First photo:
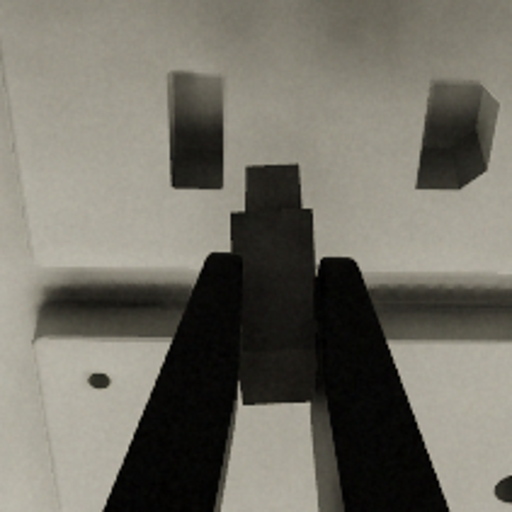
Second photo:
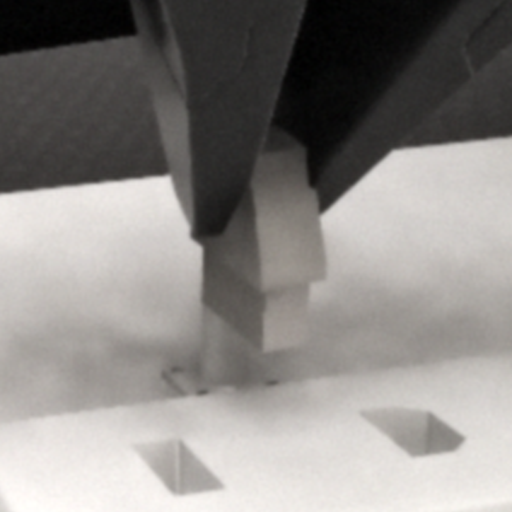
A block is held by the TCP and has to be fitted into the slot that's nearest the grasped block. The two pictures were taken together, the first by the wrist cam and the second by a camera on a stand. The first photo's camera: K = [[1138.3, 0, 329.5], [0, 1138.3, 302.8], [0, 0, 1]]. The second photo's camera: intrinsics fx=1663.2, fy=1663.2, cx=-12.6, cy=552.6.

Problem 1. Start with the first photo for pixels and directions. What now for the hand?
Tilt the block's rear end 5.5° nearer to the camera, pivoting on its leading end. Turn it 5.8° clockwise, as seen from its rear end. Shift the block 11.1 mm to the left. Then slide it straight in.
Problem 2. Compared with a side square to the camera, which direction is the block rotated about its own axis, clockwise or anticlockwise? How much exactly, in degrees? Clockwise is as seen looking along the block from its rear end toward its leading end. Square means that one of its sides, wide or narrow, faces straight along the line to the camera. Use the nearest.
Anticlockwise, 3.8°
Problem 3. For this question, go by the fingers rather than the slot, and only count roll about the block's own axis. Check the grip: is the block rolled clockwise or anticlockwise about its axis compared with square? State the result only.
Anticlockwise
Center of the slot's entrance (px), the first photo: [196, 133]
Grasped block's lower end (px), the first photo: [277, 219]
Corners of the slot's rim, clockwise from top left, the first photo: [167, 71], [223, 73], [223, 189], [171, 188]
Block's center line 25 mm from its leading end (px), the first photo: [278, 372]
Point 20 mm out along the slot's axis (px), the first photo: [190, 221]
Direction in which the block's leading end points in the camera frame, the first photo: [-0.03, -0.74, 0.67]
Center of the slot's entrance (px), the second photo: [176, 464]
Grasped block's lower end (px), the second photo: [251, 322]
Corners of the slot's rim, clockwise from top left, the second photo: [129, 443], [178, 435], [227, 487], [174, 495]
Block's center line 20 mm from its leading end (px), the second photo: [259, 183]
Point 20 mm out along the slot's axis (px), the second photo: [177, 330]
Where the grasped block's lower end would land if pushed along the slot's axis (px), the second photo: [248, 452]
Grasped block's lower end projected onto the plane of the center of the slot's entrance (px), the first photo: [275, 132]
